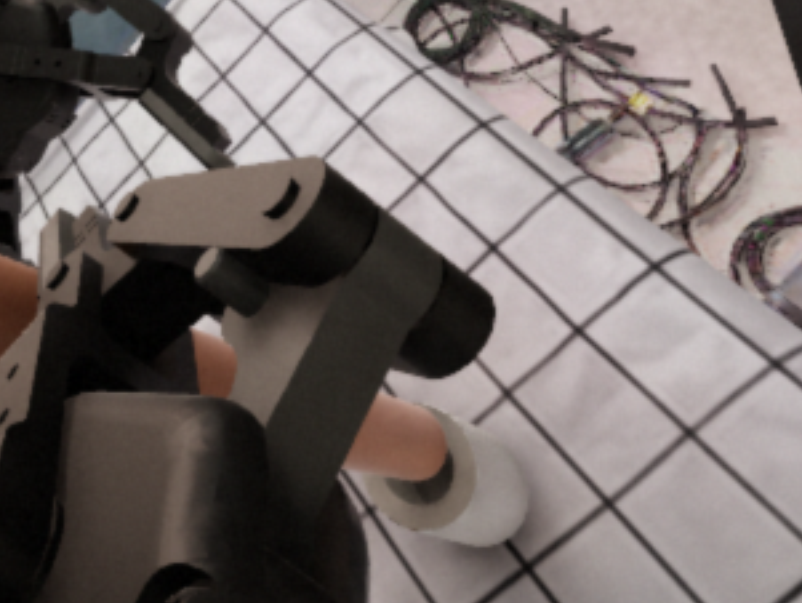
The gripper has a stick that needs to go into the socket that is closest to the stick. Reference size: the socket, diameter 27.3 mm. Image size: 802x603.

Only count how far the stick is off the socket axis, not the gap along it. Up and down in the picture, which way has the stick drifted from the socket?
Up
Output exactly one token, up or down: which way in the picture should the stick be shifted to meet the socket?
down
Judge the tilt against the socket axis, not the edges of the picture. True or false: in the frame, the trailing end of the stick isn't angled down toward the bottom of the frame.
False
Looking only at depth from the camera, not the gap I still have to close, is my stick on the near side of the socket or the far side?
It's on the far side.
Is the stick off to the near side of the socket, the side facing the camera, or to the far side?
far
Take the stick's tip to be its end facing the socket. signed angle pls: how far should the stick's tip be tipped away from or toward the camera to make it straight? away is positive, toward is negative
-4.7°
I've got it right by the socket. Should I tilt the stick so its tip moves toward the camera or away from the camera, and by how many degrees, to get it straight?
Tip toward the camera, 4.7°
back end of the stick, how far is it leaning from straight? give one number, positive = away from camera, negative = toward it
-4.7°
